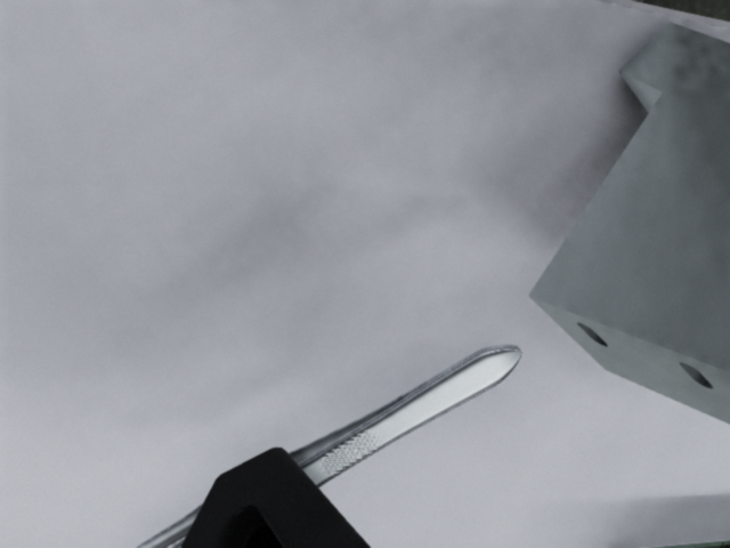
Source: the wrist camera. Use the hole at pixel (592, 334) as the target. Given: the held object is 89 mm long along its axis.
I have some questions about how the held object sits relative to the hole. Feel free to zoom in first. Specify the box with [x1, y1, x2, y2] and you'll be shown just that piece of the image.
[410, 210, 700, 500]
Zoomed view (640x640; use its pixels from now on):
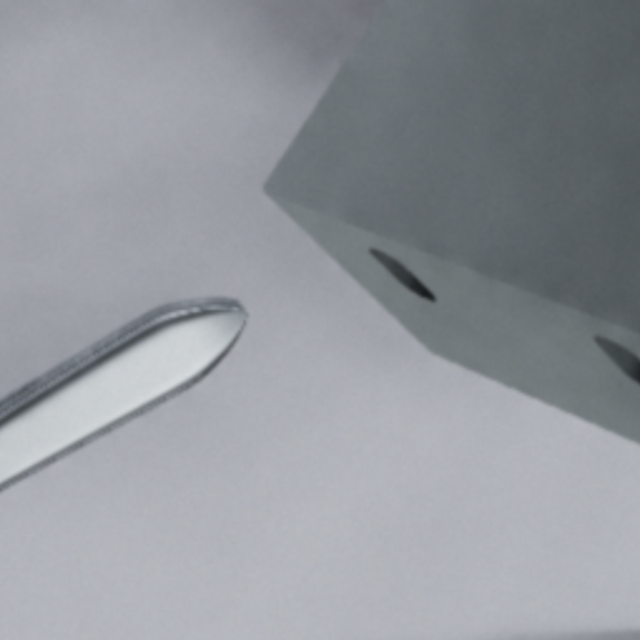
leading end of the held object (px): [242, 307]
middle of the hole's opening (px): [402, 275]
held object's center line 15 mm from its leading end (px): [88, 395]
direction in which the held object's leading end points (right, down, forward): [0.86, -0.50, -0.05]
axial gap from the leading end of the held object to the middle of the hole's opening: 9.9 mm
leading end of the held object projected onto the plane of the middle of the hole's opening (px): [306, 211]

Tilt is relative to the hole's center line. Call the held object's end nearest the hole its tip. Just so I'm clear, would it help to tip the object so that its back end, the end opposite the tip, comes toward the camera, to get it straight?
Yes

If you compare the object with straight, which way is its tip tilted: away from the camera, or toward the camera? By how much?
Toward the camera, 4 degrees

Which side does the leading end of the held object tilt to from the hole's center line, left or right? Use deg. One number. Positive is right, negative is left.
+27

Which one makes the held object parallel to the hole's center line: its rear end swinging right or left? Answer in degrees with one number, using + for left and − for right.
-27

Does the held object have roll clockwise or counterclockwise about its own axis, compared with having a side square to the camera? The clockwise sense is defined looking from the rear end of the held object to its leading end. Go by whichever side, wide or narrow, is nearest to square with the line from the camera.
clockwise
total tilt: 27 deg
